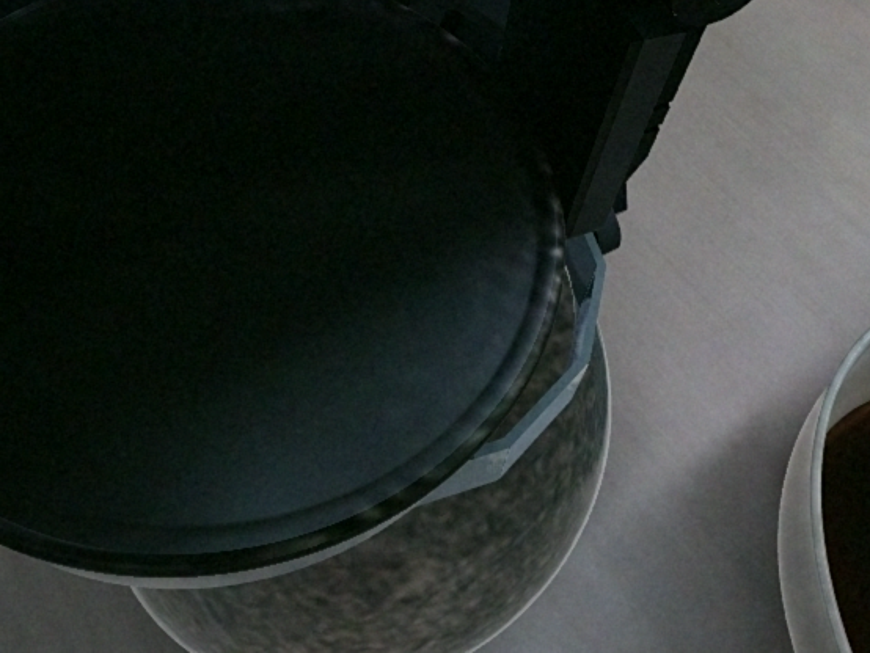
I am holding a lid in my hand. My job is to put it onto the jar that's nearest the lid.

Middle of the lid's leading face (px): [253, 274]
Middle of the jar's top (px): [393, 259]
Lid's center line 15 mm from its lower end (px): [242, 222]
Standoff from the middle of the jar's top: 7.8 mm
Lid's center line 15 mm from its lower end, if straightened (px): [232, 203]
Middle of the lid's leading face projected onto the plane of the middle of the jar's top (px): [262, 304]
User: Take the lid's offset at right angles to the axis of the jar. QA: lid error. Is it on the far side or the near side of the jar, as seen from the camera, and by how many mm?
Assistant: Near side, 3.9 mm
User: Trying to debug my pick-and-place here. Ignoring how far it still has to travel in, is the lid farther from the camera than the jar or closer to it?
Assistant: Closer
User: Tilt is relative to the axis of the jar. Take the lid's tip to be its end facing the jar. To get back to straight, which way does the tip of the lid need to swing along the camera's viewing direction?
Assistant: Toward the camera
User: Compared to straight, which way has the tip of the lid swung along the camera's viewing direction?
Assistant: Away from the camera
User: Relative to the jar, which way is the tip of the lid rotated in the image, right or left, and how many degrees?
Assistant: Left, 3 degrees
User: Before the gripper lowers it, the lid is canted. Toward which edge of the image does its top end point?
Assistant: Right
